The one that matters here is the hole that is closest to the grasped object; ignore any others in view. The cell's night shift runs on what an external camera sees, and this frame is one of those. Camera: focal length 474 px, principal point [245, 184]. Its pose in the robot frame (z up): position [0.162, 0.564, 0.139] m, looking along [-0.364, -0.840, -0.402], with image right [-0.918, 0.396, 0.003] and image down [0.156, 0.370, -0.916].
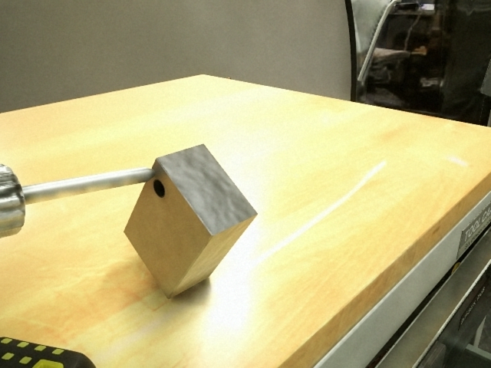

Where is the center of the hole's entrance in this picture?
[159, 188]
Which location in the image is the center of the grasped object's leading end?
[153, 173]
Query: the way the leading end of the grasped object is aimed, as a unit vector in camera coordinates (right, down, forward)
[0.68, -0.14, 0.72]
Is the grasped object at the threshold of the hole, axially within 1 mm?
yes
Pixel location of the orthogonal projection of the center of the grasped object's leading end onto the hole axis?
[158, 188]
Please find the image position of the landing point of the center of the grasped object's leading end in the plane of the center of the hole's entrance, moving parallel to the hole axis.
[153, 172]
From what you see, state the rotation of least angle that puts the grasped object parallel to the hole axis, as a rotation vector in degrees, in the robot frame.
[-3, 8, 0]
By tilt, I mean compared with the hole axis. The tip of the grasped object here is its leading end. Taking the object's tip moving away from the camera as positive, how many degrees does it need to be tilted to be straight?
-4°
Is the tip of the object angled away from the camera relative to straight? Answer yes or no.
yes
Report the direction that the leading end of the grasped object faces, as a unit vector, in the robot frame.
[-0.91, -0.38, -0.16]
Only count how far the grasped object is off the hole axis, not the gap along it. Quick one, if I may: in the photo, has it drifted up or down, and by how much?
Up, 6.9 mm
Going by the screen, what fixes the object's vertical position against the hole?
Bring it lower
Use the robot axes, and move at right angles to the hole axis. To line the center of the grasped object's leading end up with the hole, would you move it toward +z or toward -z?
-z
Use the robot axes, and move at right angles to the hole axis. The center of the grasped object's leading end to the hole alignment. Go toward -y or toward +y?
+y
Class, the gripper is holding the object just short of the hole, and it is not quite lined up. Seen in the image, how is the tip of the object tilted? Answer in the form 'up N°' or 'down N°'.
down 8°
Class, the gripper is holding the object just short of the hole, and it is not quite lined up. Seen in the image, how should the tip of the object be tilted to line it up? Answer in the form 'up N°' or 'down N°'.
up 8°
